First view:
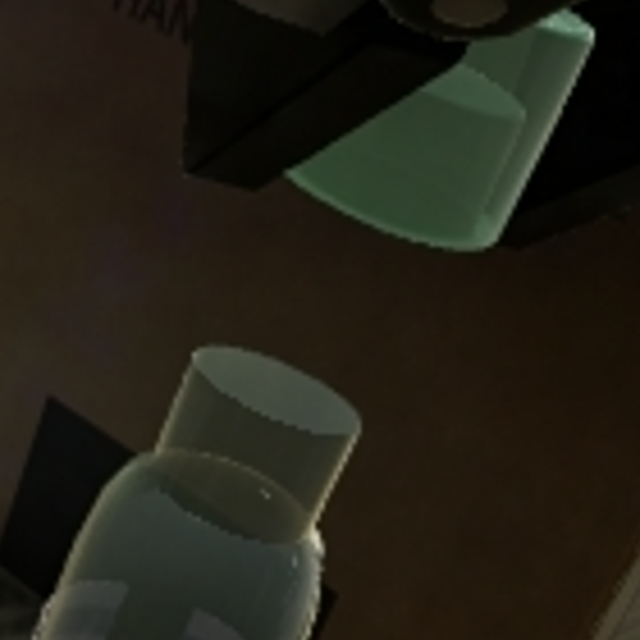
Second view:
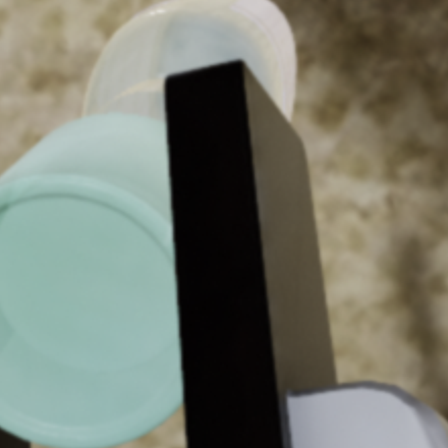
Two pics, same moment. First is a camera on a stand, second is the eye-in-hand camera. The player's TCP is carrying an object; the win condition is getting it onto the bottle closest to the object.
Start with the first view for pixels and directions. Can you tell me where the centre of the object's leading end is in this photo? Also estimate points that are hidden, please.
(381, 190)
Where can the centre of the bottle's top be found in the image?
(278, 389)
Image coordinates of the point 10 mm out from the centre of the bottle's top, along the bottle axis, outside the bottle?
(317, 302)
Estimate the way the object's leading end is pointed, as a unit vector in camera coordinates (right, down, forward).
[-0.36, 0.78, 0.51]
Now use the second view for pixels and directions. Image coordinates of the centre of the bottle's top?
(150, 169)
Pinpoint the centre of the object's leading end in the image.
(123, 228)
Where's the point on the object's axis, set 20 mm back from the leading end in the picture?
(66, 315)
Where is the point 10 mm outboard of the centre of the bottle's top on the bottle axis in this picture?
(135, 187)
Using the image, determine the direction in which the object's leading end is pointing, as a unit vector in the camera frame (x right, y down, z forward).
[0.13, -0.16, 0.98]
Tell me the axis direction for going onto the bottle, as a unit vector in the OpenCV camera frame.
[0.07, -0.03, 1.00]
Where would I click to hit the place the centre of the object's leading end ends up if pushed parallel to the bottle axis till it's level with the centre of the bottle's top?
(158, 180)
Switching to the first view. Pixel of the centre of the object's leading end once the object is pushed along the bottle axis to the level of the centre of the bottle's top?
(288, 397)
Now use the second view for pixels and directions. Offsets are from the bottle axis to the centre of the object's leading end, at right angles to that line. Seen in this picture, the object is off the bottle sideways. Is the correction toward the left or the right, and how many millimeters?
Toward the left, 1.0 mm
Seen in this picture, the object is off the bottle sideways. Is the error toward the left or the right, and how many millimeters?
Toward the right, 1.0 mm
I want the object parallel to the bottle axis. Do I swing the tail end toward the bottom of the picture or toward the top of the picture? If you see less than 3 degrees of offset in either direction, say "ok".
up
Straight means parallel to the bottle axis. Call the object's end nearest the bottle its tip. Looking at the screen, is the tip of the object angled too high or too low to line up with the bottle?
Too high
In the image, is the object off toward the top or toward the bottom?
Bottom
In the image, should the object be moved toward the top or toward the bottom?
Top
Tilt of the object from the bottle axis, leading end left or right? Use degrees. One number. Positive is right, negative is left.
+3
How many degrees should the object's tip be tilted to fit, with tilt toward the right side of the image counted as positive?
-3°
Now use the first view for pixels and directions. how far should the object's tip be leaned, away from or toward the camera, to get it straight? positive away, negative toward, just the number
-8°
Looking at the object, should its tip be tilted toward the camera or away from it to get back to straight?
toward
